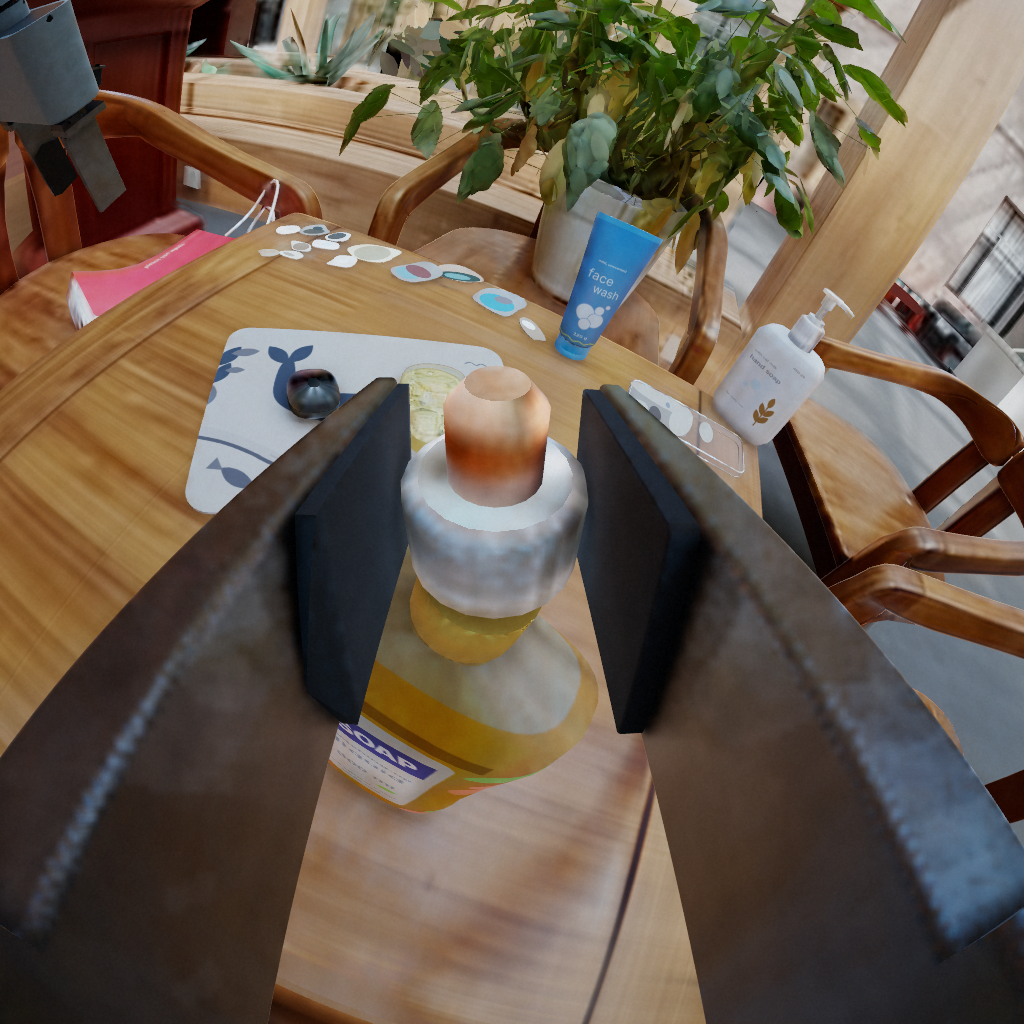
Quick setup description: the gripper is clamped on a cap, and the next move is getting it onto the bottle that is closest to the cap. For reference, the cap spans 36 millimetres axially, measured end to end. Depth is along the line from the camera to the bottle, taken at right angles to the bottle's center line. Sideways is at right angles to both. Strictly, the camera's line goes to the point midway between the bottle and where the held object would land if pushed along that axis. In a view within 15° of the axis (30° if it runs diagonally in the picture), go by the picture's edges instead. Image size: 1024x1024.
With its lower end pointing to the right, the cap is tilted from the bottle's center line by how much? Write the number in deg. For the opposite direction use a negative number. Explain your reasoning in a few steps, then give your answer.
Lower end at [493, 547]
30 mm back along its center line: [496, 417]
If it were straight, that would be at [552, 436]
The difference has a component of 57.6 px to the left
At about 6.86 px/mm, that's 57.6 / 6.86 = 8.4 mm
Its top leans asin(8.4 / 30) = 16° that way, so its lower end points to the right
Answer: +16

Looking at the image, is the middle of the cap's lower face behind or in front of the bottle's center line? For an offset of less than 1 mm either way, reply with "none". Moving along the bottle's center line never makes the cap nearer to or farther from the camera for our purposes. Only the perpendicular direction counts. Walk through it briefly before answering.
Lower end at [493, 547], bottle at [485, 575]
Gap along the axis ≈ 5.4 mm
Pushed straight on, it lands at [485, 562]
Its miss has a component of 11.9 px away from the viewer
Scale that way ≈ 4.22 px/mm
Offset = 11.9 / 4.22 = 2.8 mm
Answer: Behind

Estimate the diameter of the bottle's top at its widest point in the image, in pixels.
130

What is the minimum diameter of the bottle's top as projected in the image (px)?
108

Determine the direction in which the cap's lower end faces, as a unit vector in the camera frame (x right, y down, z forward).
[-0.04, 0.68, 0.73]

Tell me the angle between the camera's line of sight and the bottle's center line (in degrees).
34

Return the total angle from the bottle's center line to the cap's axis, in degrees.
16
